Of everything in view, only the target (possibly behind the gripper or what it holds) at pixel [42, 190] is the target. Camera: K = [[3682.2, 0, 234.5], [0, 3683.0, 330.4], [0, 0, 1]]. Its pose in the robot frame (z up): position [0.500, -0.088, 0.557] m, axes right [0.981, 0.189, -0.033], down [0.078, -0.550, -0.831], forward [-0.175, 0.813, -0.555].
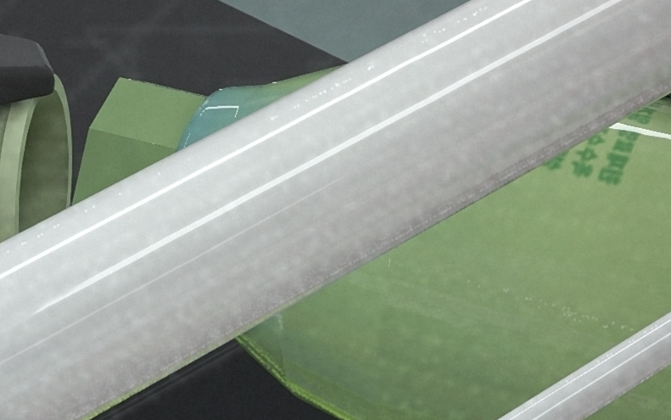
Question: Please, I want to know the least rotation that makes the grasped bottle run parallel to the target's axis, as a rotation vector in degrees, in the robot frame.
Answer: [0, -4, 11]
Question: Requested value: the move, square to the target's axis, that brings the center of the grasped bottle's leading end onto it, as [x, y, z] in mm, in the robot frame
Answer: [0.0, -0.5, -4.0]
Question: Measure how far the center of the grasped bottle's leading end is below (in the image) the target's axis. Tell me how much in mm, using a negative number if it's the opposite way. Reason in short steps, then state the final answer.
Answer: Leading end at [111, 169], target at [42, 190]
Gap along the axis ≈ 9.6 mm
Pushed straight in, it lands at [42, 164]
Its miss has a component of 26.7 px toward the top of the picture
Scale that way ≈ 7.37 px/mm
Offset = 26.7 / 7.37 = 3.6 mm
So: -3.6
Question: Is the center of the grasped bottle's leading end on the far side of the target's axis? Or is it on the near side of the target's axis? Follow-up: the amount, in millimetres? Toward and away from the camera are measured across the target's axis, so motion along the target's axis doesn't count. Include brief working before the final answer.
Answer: Leading end at [111, 169], target at [42, 190]
Gap along the axis ≈ 9.6 mm
Pushed straight in, it lands at [42, 164]
Its miss has a component of 2.9 px to the near side
Scale that way ≈ 1.66 px/mm
Offset = 2.9 / 1.66 = 1.7 mm
So: 1.7 mm to the near side
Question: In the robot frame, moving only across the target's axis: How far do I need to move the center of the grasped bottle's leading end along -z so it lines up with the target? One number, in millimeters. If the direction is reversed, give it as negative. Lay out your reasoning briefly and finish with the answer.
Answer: Move toward the bottom of the picture ≈ 3.6 mm, along [-0.01, -0.53, -0.85]
Move to the far side ≈ 1.7 mm, along [0.00, 0.85, -0.53]
z: 3.6 × -0.85 + 1.7 × -0.53 = -4.0 mm
So: 4.0
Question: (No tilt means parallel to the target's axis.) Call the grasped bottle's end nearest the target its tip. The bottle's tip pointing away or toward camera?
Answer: away
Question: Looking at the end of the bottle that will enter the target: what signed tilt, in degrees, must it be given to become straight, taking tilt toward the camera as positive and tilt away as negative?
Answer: 7°
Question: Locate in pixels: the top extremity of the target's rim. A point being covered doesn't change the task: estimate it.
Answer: [51, 86]
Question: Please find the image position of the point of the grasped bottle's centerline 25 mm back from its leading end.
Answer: [283, 212]
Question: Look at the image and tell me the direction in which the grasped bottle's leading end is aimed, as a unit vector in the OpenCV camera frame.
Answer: [-0.93, -0.24, 0.29]
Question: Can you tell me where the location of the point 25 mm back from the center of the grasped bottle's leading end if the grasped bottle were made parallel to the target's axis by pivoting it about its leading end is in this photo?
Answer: [293, 183]
